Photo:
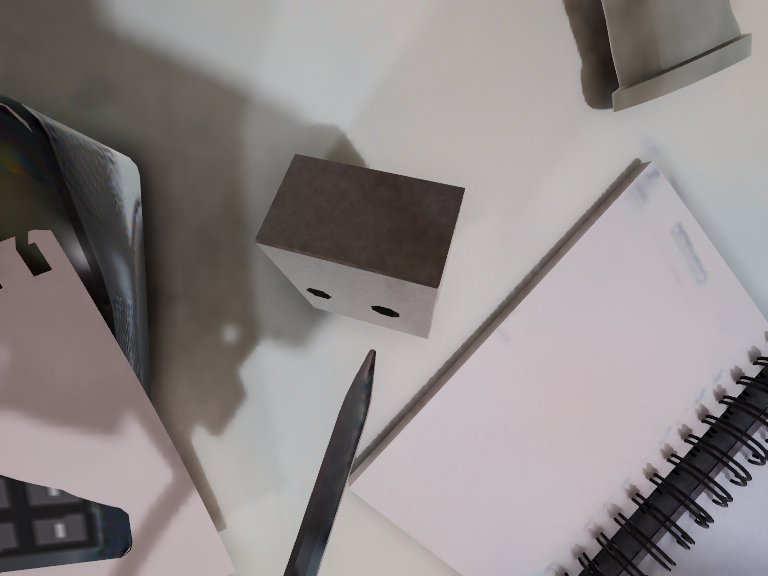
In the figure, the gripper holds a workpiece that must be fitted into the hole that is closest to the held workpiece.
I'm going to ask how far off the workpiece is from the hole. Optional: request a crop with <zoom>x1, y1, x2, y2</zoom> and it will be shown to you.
<zoom>300, 260, 480, 440</zoom>
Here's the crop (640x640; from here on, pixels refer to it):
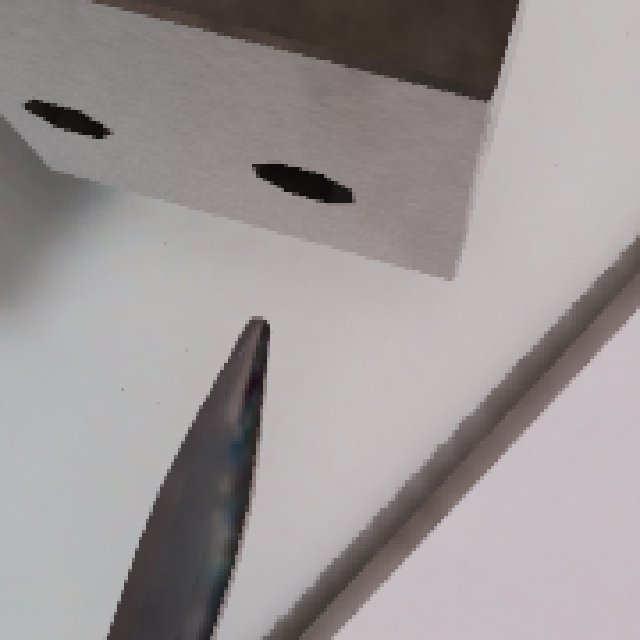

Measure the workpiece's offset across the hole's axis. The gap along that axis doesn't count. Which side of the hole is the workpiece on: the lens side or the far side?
the lens side

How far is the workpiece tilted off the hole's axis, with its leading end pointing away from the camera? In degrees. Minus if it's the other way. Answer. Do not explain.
-2
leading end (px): (261, 317)
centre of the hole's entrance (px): (303, 183)
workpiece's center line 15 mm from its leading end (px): (201, 512)
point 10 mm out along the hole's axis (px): (267, 298)
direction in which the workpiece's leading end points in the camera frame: [0.29, -0.92, 0.27]
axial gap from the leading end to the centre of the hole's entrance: 12.1 mm
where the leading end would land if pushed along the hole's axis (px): (306, 173)
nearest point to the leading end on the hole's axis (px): (260, 323)
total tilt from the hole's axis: 2°
